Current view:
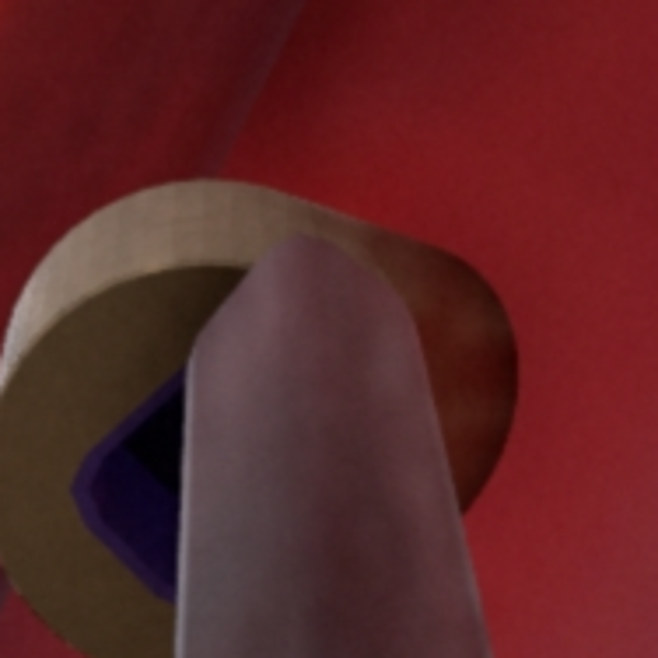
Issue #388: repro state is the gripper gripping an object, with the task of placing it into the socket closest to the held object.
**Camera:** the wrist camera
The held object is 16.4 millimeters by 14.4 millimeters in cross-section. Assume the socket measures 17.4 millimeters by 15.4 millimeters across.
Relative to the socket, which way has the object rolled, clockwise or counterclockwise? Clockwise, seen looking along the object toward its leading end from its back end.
Counterclockwise
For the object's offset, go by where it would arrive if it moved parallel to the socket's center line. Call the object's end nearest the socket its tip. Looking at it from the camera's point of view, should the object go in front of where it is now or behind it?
behind
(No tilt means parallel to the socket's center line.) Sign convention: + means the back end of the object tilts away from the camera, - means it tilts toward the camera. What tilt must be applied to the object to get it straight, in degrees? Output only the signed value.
+2
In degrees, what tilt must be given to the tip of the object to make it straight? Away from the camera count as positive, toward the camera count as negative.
-2°
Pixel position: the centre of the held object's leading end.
[301, 347]
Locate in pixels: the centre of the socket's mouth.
[208, 484]
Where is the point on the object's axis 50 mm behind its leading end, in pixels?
[321, 560]
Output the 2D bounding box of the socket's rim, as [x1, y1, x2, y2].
[93, 369, 323, 595]
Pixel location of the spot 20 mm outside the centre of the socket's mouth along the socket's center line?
[207, 574]
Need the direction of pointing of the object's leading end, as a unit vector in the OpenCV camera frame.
[0.02, -0.42, 0.91]
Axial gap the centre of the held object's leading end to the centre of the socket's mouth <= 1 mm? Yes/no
Yes
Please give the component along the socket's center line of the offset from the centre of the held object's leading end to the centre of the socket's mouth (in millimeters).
0.7 mm
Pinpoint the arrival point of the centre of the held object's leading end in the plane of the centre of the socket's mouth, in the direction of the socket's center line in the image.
[301, 345]
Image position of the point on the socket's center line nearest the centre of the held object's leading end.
[208, 487]
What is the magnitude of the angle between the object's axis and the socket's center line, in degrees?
2 deg
